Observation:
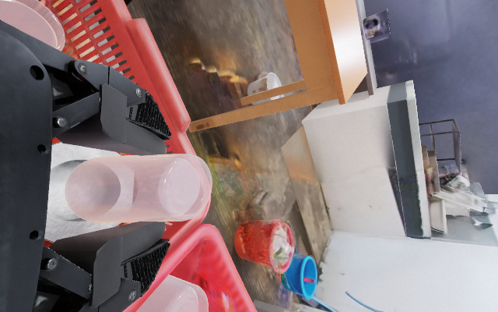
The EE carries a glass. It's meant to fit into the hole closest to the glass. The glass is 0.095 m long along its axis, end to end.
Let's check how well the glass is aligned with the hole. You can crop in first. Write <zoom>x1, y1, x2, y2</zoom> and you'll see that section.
<zoom>0, 72, 240, 312</zoom>
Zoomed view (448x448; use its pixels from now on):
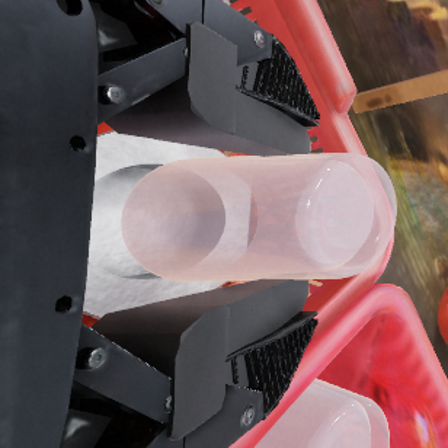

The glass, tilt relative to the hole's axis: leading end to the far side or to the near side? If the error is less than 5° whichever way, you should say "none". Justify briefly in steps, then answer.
If it were straight, the glass would be seen about 23° from end-on
It's seen about 33° from end-on
Its back end leans 33 - 23 = 10° to the far side, so its leading end points to the near side
=> Near side

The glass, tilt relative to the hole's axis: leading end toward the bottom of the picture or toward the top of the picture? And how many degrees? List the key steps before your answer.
Leading end at (199, 218)
50 mm back along its center line: (276, 217)
If it were straight, that would be at (257, 216)
The difference has a component of 1.8 px toward the bottom of the picture
At about 2.46 px/mm, that's 1.8 / 2.46 = 0.7 mm
Its back end leans asin(0.7 / 50) = 1° that way, so its leading end points toward the top of the picture
=> Up, 1°

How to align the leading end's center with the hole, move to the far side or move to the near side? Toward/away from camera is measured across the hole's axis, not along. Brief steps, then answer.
Leading end at (199, 218), hole at (157, 220)
Gap along the axis ≈ 39.2 mm
Pushed straight in, it lands at (164, 219)
Its miss has a component of 7.3 px to the far side
Scale that way ≈ 2.22 px/mm
Offset = 7.3 / 2.22 = 3.3 mm
=> Near side
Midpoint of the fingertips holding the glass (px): (306, 215)
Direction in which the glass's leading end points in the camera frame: [-0.90, 0.07, 0.43]
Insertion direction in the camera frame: [-0.81, 0.10, 0.58]
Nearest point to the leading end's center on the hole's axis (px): (191, 219)
